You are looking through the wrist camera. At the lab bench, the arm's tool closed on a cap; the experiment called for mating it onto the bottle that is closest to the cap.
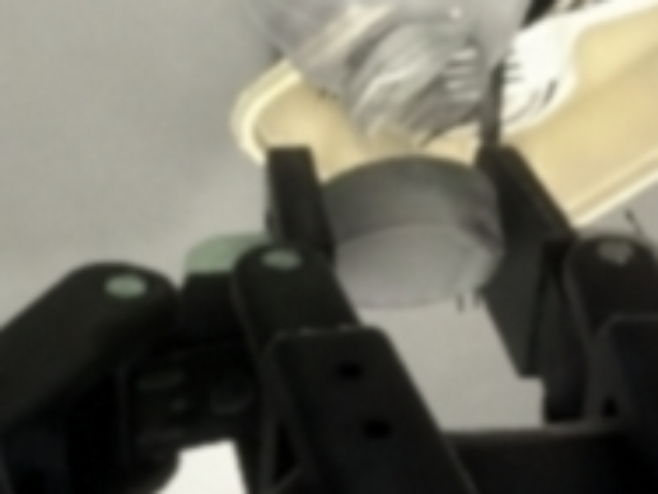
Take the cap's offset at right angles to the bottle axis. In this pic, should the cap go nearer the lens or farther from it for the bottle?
Nearer
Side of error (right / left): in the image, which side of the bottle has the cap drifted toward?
Left
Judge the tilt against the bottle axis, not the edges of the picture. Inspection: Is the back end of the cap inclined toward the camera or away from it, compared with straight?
The back end is inclined 11° away from the camera.
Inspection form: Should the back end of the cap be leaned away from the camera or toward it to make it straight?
The back end should be leaned 11° toward the camera.
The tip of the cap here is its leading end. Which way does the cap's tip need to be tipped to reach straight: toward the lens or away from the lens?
Away from the lens, by 11°.
